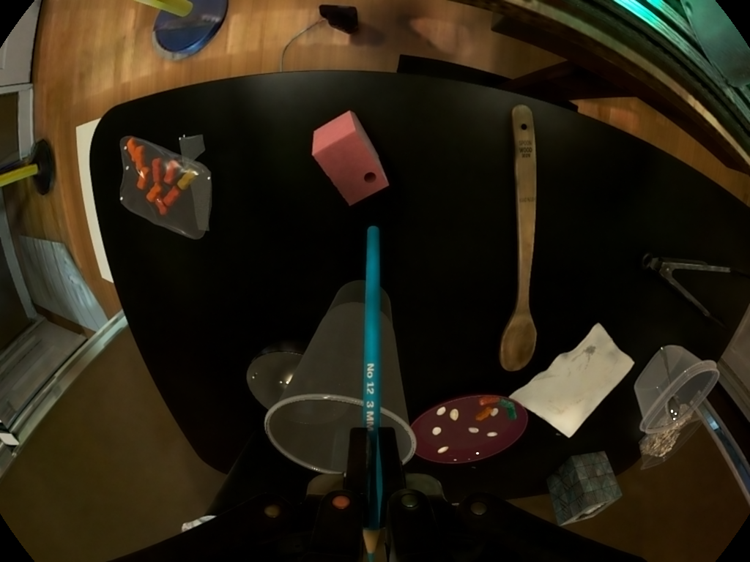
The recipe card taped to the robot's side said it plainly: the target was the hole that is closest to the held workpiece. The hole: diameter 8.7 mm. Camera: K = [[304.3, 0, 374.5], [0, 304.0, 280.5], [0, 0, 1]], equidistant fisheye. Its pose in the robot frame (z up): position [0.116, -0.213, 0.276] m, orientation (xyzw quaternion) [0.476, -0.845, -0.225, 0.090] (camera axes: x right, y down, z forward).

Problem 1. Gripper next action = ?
Tilt the held workpiece's rear end 10 degrees to the right and 5 degrees nearer to the camera, pivoting on its leading end. Shift the held workpiece 7 mm to the right and 14 mm nearer to the camera. Then slide it straight in.

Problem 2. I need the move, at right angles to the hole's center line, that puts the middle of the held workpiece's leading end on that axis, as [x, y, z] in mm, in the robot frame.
[9.9, -10.8, 4.1]

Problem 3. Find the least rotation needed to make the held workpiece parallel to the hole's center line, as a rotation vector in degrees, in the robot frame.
[10, 1, 4]

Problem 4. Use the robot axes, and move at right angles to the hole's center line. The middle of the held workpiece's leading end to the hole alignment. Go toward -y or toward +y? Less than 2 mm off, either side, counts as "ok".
-y
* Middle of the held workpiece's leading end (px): (373, 229)
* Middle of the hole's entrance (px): (370, 177)
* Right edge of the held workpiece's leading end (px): (379, 228)
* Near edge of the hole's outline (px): (368, 172)
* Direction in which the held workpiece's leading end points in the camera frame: [0.00, -0.80, 0.60]
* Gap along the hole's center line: 41 mm
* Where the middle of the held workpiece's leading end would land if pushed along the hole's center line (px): (365, 195)
